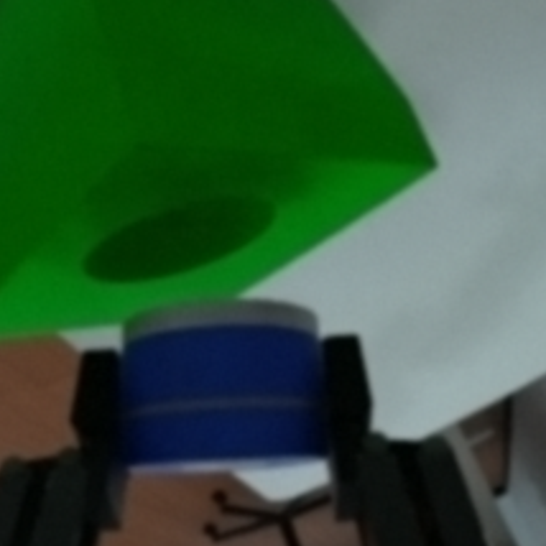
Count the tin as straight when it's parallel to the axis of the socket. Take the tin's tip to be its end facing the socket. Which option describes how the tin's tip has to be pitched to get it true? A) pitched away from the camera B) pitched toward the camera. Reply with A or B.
B
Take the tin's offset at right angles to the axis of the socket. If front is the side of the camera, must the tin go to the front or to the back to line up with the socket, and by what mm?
To the back, 12.6 mm.
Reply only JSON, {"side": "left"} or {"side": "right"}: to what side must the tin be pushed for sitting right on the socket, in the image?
{"side": "left"}
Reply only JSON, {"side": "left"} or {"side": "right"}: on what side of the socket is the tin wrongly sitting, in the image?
{"side": "right"}
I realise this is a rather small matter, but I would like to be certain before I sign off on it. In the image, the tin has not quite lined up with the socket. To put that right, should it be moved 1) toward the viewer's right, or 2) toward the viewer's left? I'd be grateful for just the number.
2
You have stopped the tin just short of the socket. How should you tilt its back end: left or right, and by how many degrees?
Right, 15°
